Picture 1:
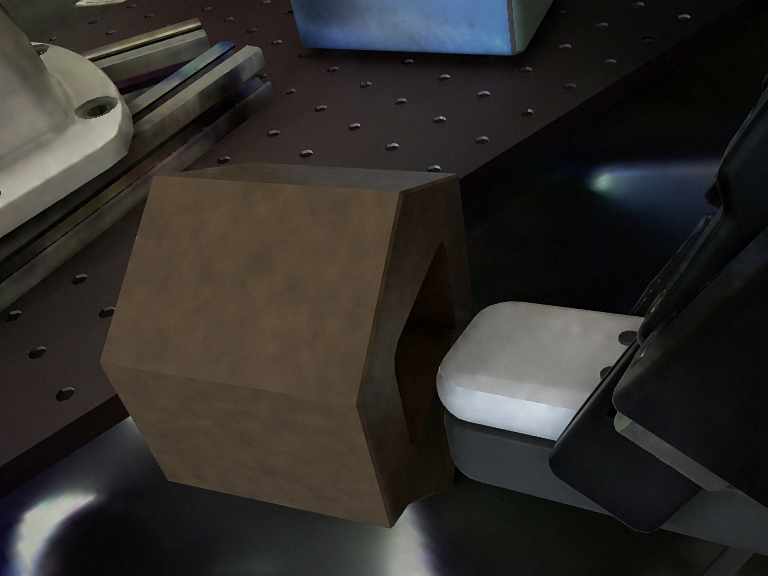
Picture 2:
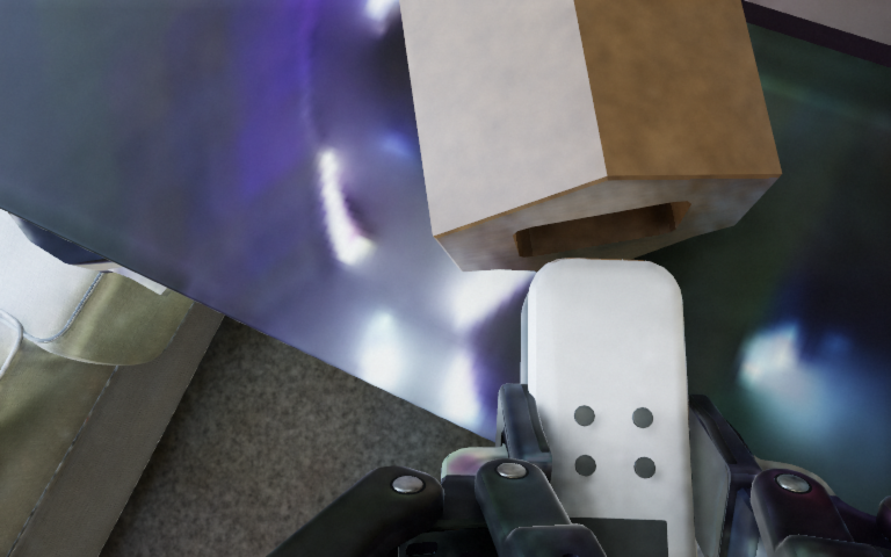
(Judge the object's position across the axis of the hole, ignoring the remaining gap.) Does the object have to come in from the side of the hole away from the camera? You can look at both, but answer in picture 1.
Yes
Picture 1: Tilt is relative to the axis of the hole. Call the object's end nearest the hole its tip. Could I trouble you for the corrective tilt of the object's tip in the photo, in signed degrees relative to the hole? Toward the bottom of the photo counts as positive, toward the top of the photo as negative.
+2°
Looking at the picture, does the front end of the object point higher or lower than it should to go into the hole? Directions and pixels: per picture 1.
higher
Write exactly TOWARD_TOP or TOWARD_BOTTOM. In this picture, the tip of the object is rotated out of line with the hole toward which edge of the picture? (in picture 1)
TOWARD_TOP
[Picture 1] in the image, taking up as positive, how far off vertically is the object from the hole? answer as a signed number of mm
-7.8 mm
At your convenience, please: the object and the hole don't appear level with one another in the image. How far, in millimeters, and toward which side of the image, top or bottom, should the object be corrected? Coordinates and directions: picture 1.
Toward the top, 7.8 mm
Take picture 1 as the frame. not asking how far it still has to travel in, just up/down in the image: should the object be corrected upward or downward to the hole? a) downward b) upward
b
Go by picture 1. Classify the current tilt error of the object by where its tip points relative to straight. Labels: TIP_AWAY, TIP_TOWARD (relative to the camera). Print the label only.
TIP_AWAY
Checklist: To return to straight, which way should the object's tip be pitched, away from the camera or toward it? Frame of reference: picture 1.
The tip should be pitched 11° toward the camera.
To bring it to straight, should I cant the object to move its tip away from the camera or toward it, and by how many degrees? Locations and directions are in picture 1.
Tip toward the camera, 11°
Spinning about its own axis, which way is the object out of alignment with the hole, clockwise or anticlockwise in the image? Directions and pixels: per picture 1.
It's out clockwise.
